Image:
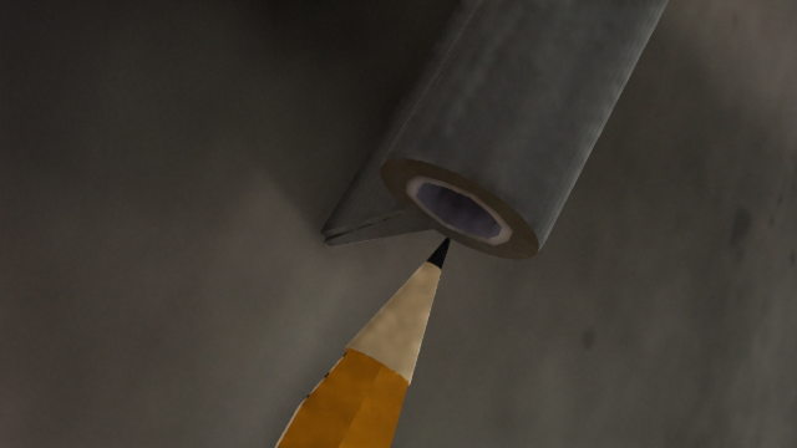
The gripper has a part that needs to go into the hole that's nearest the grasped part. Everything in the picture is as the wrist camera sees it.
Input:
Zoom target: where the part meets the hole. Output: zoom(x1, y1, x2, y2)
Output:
zoom(320, 58, 710, 448)
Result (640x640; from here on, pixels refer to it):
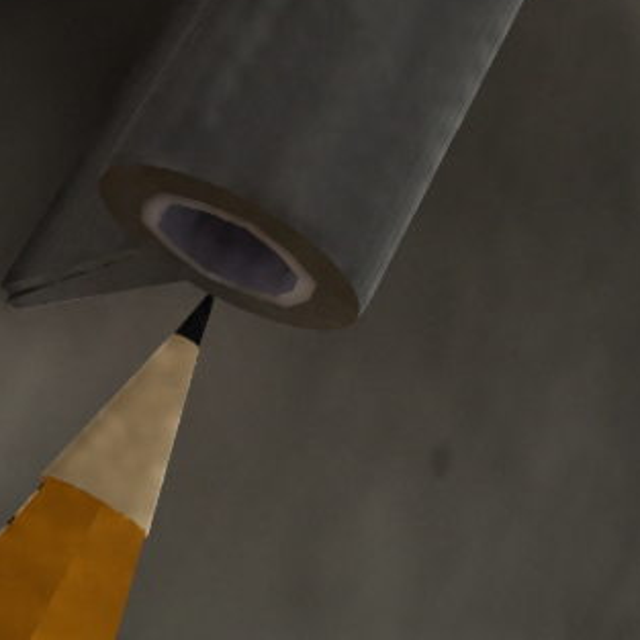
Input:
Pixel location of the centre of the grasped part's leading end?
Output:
(211, 296)
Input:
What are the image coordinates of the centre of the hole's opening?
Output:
(226, 251)
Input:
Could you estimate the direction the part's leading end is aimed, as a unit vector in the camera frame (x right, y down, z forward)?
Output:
[0.48, -0.83, 0.29]
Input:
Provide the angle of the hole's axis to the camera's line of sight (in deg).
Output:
70
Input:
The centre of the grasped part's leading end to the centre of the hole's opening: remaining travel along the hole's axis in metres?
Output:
0.001 m
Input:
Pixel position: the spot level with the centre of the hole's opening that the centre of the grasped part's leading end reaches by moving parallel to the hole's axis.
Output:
(221, 278)
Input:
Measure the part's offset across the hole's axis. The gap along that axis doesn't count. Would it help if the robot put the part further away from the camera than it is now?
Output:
No
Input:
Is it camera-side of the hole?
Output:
No.
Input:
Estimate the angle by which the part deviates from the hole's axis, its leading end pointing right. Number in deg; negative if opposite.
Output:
0
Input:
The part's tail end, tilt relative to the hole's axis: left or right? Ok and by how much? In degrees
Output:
0°
